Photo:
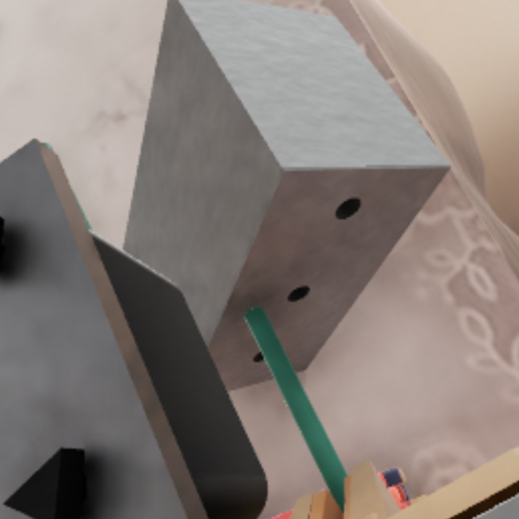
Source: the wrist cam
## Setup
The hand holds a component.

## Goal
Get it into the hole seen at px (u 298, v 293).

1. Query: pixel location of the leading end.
(253, 312)
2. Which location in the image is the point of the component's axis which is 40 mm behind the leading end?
(328, 463)
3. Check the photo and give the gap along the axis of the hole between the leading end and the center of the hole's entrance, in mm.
2.4 mm
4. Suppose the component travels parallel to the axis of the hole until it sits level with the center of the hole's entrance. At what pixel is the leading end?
(248, 303)
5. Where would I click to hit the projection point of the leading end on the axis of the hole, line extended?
(303, 301)
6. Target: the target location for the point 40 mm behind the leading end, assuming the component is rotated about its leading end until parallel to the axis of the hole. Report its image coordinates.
(331, 461)
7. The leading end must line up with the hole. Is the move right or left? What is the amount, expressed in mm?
right, 12.0 mm
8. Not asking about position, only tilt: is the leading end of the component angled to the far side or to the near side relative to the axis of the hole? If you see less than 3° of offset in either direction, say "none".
none
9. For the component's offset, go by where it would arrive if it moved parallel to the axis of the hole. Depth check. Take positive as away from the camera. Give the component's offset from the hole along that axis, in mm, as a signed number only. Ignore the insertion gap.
-7.8
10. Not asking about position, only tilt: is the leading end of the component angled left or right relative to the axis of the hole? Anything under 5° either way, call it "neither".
neither
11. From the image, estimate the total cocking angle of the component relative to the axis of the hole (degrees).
1.6°
